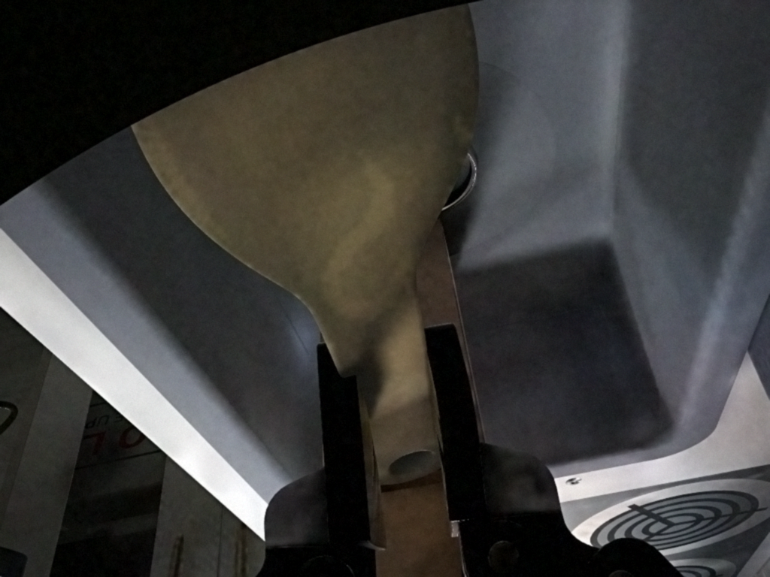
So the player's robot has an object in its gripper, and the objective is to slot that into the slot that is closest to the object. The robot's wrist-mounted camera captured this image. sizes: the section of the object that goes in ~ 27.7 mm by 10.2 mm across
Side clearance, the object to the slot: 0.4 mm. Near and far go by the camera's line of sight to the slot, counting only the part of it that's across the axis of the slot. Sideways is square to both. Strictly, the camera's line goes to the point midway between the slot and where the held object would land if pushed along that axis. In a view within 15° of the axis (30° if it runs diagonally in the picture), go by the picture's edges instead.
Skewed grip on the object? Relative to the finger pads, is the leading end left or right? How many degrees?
Right, 2°

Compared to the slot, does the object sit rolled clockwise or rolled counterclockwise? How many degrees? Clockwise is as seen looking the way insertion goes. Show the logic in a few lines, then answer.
Across its leading end, its midline runs from (391, 469) to (431, 456)
Matched to the slot, that would run from (391, 466) to (432, 460)
So it's rolled about 11° counterclockwise
Final answer: Counterclockwise, 11°

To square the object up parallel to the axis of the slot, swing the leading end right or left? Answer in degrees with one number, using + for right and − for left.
3

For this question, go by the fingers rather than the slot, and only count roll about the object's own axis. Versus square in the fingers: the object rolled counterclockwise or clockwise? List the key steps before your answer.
Across its leading end, its midline runs from (391, 469) to (431, 456)
Square in the fingers, that would run from (391, 466) to (432, 460)
So it's rolled about 10° counterclockwise
Final answer: Counterclockwise

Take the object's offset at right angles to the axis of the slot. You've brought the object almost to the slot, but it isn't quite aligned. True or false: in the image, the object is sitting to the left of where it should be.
False

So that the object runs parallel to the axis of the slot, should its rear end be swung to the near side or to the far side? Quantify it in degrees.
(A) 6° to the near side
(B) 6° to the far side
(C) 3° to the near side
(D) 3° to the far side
B
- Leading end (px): (412, 463)
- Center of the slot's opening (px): (402, 470)
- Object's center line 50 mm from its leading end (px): (392, 388)
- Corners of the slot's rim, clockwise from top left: (354, 461), (447, 445), (453, 480), (356, 497)
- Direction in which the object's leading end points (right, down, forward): [0.12, 0.56, 0.82]
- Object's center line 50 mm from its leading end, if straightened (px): (371, 374)
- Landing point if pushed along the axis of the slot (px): (414, 468)
